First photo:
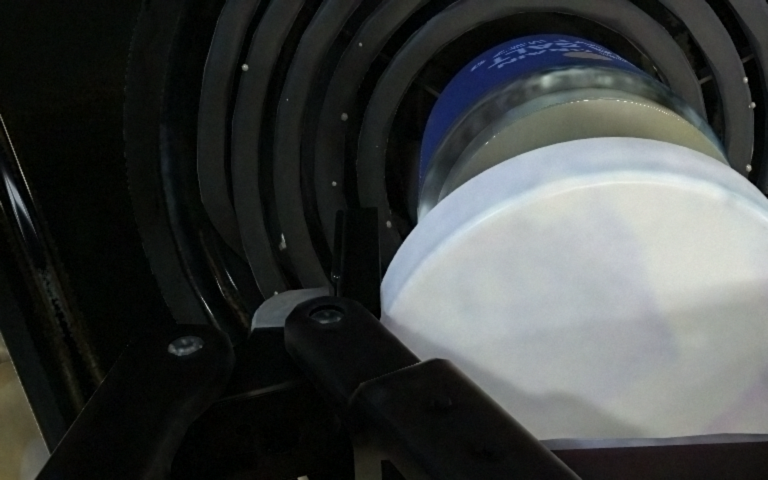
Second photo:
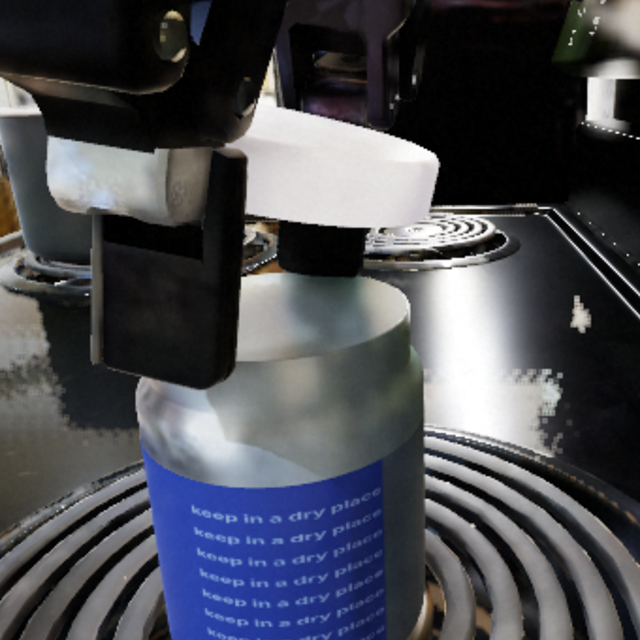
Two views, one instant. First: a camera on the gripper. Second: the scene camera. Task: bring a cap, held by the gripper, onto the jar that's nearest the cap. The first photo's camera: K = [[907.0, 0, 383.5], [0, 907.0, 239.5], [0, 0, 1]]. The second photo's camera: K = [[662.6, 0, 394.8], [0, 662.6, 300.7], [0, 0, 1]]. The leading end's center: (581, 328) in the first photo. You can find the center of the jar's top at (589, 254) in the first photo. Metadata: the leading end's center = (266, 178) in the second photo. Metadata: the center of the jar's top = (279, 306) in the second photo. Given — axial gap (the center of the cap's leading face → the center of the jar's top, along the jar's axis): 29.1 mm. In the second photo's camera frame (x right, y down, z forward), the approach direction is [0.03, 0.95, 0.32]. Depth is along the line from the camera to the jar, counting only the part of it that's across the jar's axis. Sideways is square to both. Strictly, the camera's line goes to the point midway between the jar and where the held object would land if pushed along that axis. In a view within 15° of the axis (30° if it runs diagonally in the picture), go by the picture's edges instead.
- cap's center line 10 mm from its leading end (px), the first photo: (596, 368)
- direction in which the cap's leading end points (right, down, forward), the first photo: [-0.03, -0.51, 0.86]
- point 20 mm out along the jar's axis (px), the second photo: (271, 217)
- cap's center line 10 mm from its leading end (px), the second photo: (274, 127)
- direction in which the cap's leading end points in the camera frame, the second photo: [-0.21, 0.93, 0.31]
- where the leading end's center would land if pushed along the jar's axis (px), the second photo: (278, 316)
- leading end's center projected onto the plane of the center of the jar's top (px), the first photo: (556, 268)

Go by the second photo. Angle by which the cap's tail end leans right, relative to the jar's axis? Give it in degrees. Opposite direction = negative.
+14

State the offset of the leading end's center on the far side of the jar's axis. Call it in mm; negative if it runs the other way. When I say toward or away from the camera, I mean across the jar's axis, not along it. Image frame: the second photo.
-6.7

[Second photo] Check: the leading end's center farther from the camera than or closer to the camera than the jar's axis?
closer
